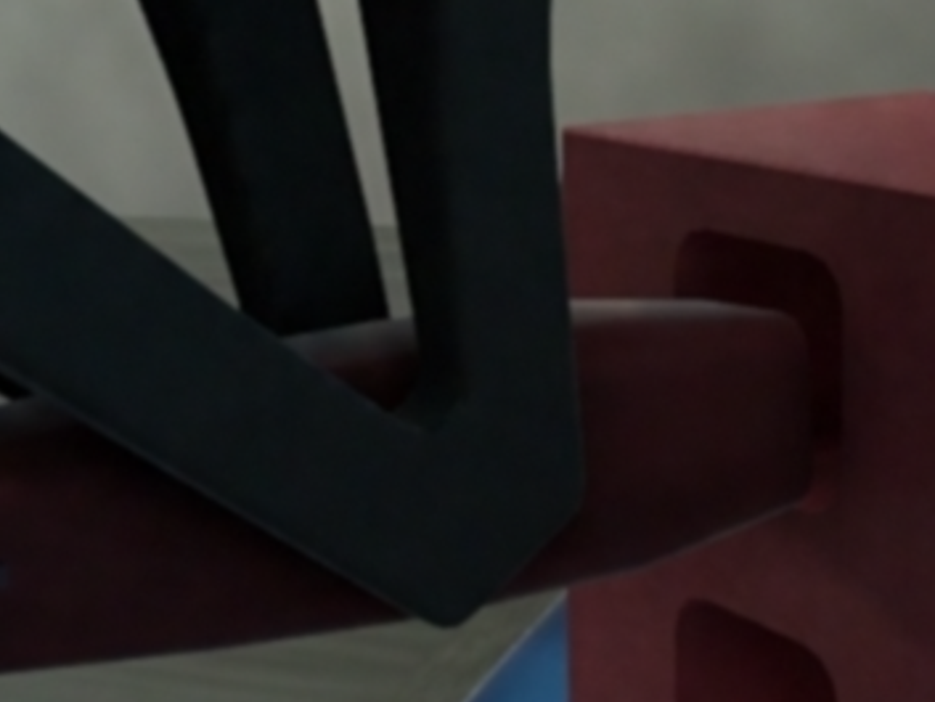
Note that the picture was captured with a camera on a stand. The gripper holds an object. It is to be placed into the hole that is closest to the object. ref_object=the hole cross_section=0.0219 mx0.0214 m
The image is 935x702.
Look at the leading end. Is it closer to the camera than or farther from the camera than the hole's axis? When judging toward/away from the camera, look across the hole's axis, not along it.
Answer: Closer
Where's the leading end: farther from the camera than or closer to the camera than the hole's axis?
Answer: Closer
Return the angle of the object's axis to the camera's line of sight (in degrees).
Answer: 50°
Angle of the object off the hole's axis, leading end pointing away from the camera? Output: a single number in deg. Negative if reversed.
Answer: +3
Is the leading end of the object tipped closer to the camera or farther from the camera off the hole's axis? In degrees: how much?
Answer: Farther, 3°
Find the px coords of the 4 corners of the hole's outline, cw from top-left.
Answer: (673, 221), (844, 258), (840, 524), (674, 461)
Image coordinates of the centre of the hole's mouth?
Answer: (753, 366)
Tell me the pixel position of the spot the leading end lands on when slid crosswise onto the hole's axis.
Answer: (724, 371)
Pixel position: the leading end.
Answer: (742, 401)
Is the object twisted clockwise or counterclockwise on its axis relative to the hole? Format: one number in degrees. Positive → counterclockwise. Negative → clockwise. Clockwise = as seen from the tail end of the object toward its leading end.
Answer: +4
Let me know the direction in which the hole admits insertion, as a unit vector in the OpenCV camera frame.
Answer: [0.87, -0.11, 0.47]
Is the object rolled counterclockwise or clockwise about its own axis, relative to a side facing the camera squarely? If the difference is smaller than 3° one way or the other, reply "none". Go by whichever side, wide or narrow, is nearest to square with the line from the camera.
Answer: Clockwise
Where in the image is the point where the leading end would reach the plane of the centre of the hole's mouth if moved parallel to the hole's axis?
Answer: (771, 396)
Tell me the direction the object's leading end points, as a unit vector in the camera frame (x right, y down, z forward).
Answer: [0.85, -0.11, 0.52]
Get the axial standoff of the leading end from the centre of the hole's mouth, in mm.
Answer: 3.0 mm
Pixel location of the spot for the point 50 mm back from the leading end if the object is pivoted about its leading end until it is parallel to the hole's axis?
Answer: (175, 503)
